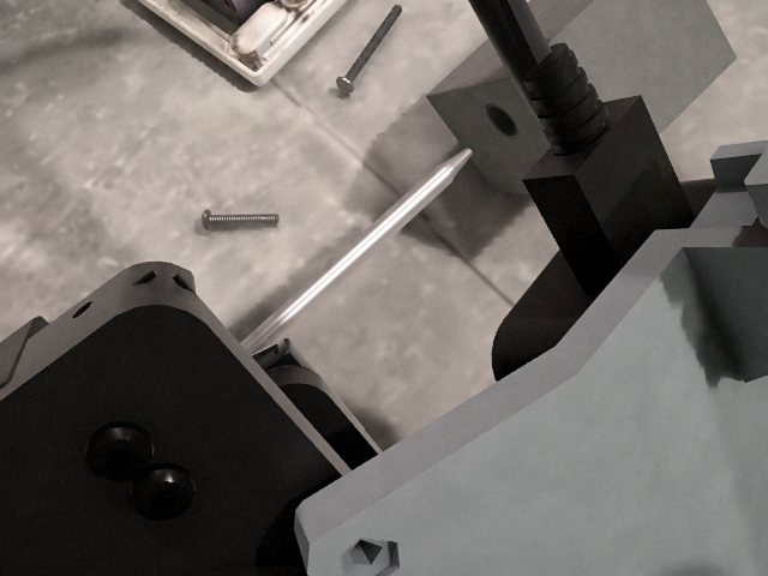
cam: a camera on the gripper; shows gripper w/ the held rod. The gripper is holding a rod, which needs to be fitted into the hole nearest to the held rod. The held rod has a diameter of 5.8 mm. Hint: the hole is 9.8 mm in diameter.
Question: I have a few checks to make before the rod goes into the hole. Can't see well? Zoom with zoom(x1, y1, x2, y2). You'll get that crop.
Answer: zoom(430, 80, 580, 230)
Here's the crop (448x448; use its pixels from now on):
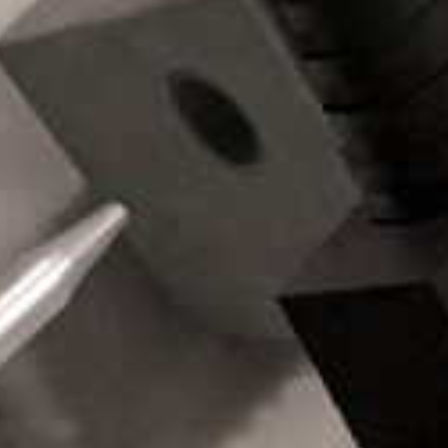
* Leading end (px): x=117, y=212
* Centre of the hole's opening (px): x=217, y=122
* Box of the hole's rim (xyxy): [176, 77, 258, 165]
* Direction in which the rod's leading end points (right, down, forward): [0.70, -0.66, 0.27]
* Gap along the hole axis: 12.4 mm
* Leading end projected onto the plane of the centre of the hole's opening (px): x=215, y=120
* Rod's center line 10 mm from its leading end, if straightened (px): x=37, y=287
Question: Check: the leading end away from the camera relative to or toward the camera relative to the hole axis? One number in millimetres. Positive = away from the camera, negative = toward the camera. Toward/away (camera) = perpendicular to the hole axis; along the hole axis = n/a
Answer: -0.1
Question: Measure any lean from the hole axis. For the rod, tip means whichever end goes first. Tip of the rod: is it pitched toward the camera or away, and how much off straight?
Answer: Away, 7°
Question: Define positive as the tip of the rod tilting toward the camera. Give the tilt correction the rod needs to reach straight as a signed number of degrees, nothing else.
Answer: 7
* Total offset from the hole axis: 0.2 mm
